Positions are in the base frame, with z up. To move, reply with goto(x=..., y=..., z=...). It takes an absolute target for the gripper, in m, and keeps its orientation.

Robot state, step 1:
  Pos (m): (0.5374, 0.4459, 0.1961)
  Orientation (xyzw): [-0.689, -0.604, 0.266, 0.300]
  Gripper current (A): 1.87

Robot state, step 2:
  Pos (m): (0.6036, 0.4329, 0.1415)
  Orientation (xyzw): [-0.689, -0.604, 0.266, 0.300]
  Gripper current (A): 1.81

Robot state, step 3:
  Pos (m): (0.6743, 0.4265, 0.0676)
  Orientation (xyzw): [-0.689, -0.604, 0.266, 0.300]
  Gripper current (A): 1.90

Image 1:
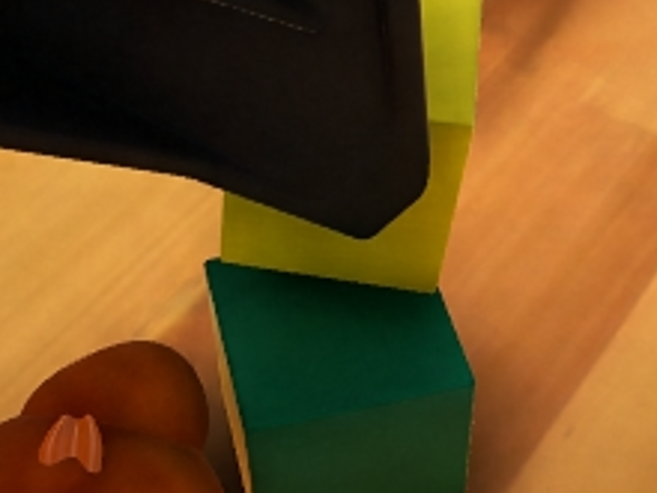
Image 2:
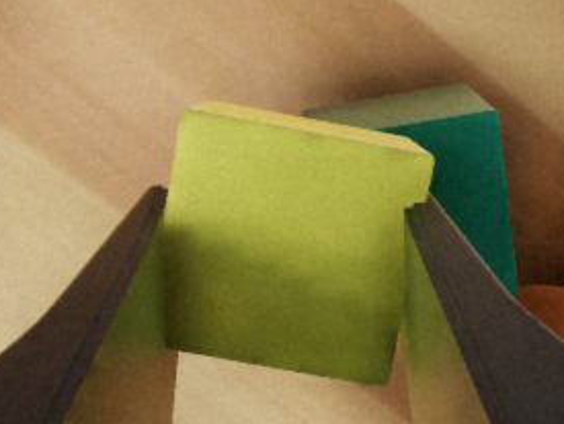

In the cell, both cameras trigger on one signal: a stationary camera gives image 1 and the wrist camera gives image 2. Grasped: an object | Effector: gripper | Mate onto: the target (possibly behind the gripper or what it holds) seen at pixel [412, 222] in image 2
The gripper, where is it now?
(0.6743, 0.4265, 0.0676)
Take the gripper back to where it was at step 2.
goto(x=0.6036, y=0.4329, z=0.1415)
